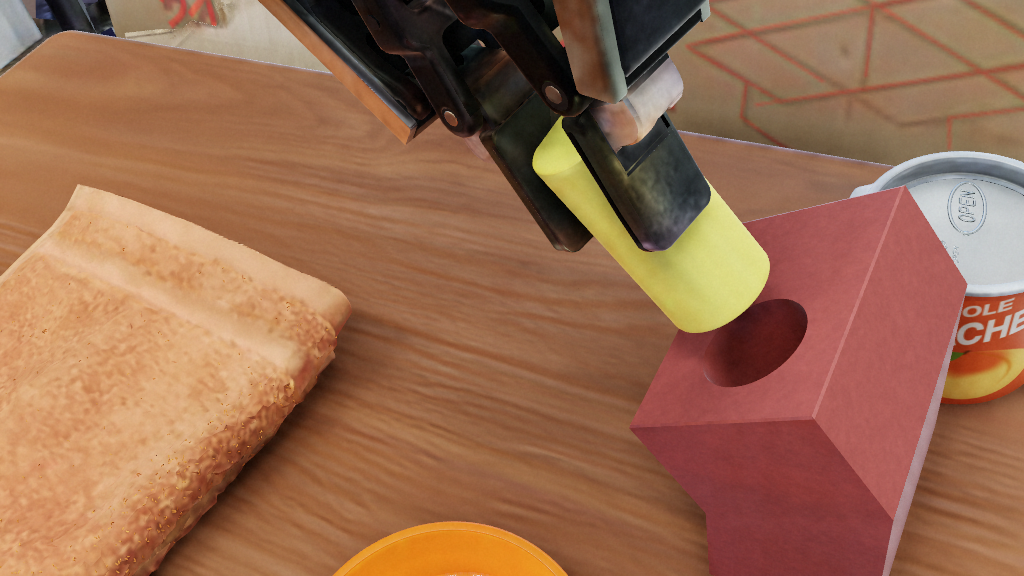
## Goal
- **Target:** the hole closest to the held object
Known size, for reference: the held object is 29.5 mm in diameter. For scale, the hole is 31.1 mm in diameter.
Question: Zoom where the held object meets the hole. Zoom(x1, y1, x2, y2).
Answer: zoom(610, 210, 880, 480)
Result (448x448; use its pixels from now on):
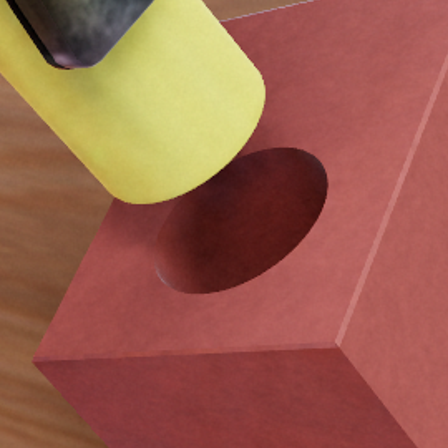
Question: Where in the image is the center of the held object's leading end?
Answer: x=181, y=130
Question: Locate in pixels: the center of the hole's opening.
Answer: x=238, y=218
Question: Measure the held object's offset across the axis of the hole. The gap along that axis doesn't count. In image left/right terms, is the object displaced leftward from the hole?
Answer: No
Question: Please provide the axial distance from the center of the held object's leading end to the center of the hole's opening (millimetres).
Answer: 17.6 mm
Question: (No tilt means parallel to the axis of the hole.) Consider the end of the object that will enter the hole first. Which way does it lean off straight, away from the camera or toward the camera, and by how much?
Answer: Away from the camera, 3°
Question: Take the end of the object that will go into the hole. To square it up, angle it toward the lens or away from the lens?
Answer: Toward the lens
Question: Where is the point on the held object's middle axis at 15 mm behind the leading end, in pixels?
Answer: x=128, y=68
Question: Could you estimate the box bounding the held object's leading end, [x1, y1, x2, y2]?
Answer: [102, 59, 265, 205]
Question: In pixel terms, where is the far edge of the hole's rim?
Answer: x=205, y=176
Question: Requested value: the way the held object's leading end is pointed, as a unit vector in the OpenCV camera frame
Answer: [0.64, 0.63, 0.44]
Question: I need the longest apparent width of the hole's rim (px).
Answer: 198 px
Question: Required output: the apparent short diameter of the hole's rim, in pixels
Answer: 112 px
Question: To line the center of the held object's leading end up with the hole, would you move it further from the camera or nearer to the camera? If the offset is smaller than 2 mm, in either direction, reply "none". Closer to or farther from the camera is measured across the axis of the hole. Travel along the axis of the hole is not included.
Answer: Nearer
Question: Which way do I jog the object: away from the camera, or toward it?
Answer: toward
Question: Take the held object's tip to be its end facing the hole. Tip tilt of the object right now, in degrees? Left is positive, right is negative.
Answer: -2°
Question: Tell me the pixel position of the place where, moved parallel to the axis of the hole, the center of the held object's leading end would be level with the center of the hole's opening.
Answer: x=240, y=205
